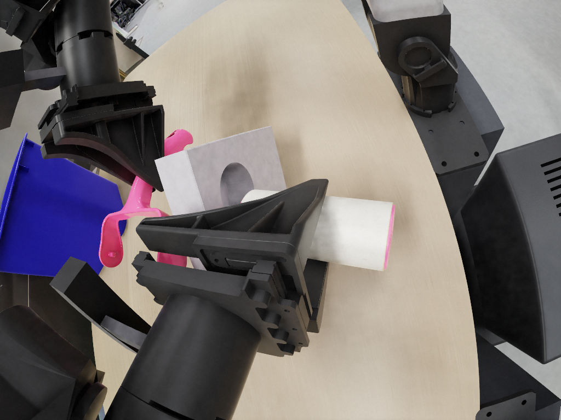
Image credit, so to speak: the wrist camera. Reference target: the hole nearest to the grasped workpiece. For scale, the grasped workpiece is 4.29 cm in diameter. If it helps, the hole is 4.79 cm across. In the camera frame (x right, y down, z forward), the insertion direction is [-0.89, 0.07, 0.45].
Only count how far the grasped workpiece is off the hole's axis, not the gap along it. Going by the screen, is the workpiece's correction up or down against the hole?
The correction is up on the screen.

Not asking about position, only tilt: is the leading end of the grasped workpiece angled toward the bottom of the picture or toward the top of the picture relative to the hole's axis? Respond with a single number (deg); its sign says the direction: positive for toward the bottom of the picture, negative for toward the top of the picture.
-10

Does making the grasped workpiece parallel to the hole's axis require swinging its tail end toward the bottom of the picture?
no

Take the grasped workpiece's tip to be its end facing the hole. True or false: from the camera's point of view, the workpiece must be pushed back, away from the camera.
True

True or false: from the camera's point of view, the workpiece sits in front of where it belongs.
True

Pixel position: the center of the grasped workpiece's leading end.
(252, 217)

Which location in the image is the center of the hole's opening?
(238, 191)

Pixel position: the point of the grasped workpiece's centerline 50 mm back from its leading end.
(315, 226)

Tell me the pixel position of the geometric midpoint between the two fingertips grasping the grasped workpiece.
(323, 206)

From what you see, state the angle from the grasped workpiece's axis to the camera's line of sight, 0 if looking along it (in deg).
58°

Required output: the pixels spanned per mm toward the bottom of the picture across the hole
1.2

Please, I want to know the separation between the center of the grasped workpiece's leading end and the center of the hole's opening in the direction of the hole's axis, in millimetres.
16 mm

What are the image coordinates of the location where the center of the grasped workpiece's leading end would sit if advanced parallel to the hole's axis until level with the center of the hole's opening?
(235, 219)
